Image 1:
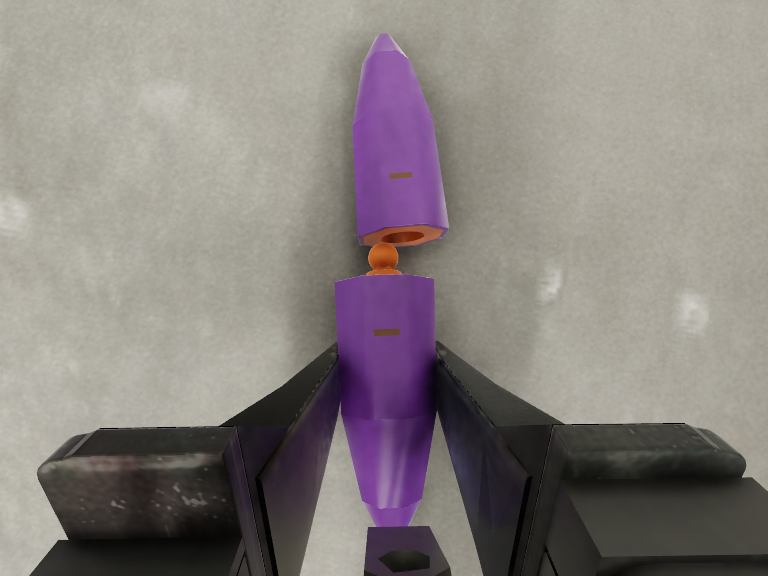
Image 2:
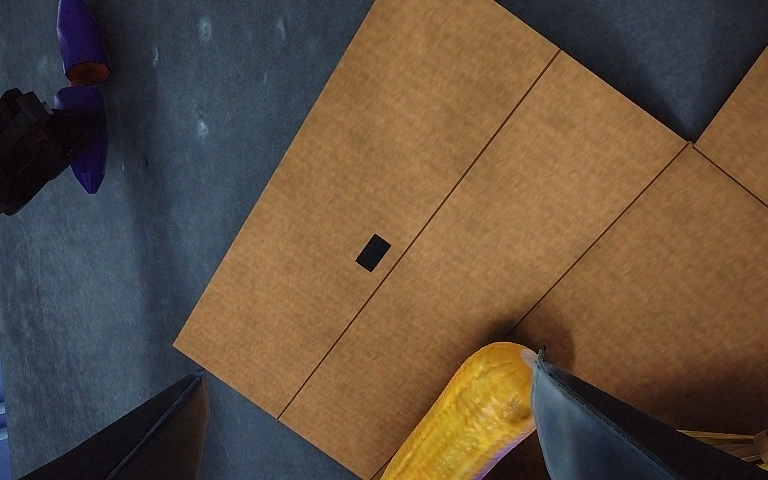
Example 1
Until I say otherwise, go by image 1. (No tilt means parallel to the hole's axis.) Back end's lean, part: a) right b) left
b
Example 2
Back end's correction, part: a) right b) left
a
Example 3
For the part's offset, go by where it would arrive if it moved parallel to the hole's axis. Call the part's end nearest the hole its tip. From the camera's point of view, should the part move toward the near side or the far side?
Toward the far side.
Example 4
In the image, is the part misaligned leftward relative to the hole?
Yes
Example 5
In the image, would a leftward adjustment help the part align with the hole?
No
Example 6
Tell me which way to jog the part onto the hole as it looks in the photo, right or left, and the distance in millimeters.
Right, 7.6 millimeters
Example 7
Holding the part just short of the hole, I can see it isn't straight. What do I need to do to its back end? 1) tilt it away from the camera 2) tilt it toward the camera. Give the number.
1
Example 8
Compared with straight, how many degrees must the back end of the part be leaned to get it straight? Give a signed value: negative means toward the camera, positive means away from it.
+4°
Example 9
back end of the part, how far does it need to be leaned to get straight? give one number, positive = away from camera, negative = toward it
+4°
